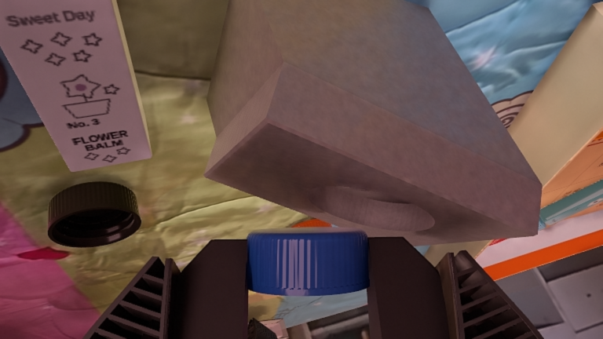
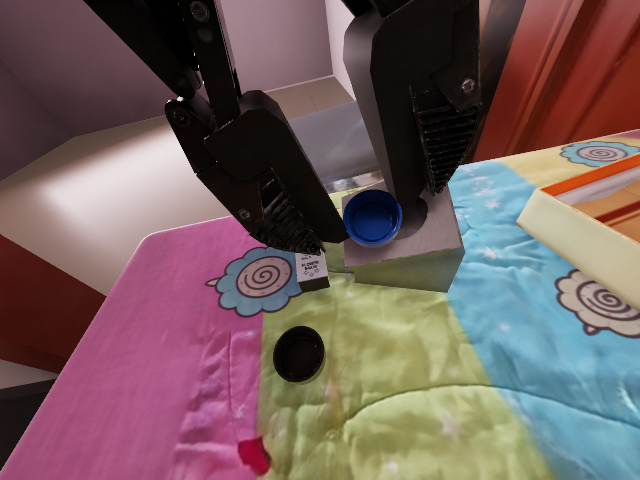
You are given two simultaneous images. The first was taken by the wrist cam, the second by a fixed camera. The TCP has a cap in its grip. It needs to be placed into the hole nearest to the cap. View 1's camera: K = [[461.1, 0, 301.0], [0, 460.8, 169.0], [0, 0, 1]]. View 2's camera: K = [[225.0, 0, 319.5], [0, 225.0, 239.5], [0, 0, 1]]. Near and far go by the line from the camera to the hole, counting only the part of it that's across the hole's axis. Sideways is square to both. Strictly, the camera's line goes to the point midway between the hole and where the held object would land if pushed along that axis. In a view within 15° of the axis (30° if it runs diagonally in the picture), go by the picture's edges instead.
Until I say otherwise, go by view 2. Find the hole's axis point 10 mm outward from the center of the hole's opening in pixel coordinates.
[392, 207]
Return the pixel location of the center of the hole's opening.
[398, 213]
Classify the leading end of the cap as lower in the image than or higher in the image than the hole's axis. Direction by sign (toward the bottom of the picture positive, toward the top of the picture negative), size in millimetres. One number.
14
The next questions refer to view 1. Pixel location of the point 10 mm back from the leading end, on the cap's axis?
[307, 268]
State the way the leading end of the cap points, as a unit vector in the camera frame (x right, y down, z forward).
[-0.02, -1.00, 0.08]
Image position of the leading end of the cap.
[306, 229]
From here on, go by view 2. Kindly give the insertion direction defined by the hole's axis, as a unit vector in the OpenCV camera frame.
[0.60, 0.29, 0.75]
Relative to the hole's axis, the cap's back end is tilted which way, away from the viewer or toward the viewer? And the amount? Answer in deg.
Toward, 17°
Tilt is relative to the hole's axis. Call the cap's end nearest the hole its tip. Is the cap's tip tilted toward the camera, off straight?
No.
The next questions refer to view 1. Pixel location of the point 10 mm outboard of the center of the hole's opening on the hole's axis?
[360, 247]
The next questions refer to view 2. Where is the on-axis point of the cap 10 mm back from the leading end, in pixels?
[371, 218]
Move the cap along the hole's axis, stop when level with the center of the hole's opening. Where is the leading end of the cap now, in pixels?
[379, 228]
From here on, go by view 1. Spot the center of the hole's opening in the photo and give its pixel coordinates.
[368, 210]
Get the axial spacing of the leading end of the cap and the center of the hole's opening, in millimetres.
9 mm
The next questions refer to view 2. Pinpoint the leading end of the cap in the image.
[373, 223]
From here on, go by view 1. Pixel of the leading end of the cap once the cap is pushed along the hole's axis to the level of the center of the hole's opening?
[315, 197]
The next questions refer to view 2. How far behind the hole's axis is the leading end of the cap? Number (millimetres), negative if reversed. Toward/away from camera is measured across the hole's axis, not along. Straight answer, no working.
2
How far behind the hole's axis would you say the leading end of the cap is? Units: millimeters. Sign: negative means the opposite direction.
2
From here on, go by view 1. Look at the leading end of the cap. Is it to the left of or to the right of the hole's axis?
Left
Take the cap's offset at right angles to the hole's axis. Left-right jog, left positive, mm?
-15 mm
